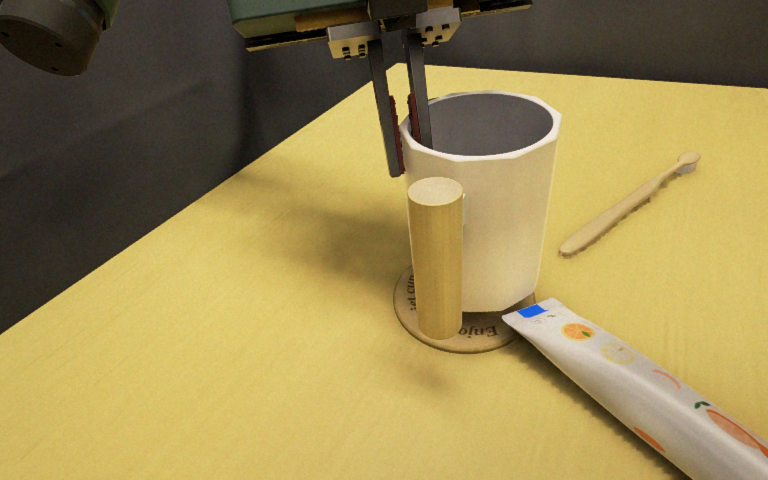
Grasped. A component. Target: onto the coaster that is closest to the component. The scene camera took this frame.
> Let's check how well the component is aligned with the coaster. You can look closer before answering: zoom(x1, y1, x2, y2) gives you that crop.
zoom(340, 80, 680, 420)
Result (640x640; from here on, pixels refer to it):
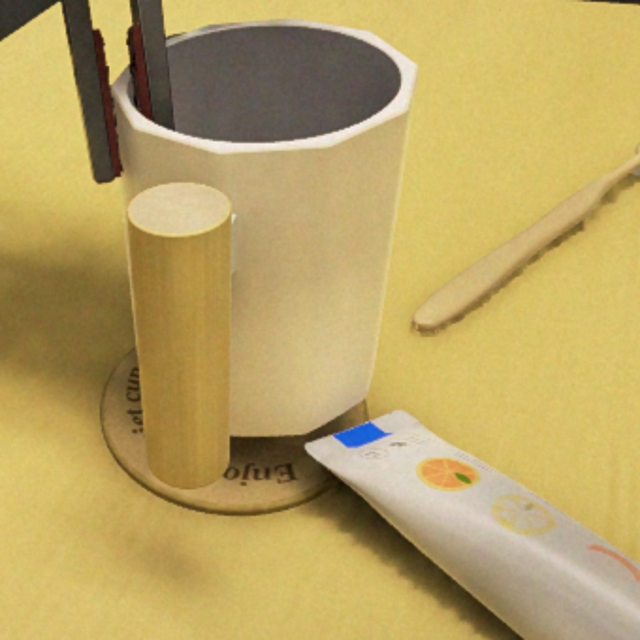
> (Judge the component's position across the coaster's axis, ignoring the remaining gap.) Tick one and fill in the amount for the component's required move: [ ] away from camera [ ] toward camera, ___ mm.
Toward camera, 1.6 mm
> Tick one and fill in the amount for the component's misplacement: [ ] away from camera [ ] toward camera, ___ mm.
Away from camera, 1.6 mm
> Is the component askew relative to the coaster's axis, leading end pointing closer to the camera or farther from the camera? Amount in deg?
1° farther
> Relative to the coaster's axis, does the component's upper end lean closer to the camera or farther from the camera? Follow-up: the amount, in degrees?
1° closer
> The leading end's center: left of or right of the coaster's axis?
Right
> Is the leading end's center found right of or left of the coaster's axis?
Right
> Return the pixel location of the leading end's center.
x=254, y=350
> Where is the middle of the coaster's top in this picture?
x=230, y=400
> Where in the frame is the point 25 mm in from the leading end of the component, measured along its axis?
x=255, y=296
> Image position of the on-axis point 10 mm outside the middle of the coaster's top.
x=230, y=381
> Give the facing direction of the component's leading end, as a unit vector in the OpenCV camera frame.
[0.12, 0.77, 0.63]
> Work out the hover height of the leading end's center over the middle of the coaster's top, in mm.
24.5
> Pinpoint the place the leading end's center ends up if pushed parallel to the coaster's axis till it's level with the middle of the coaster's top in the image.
x=252, y=398
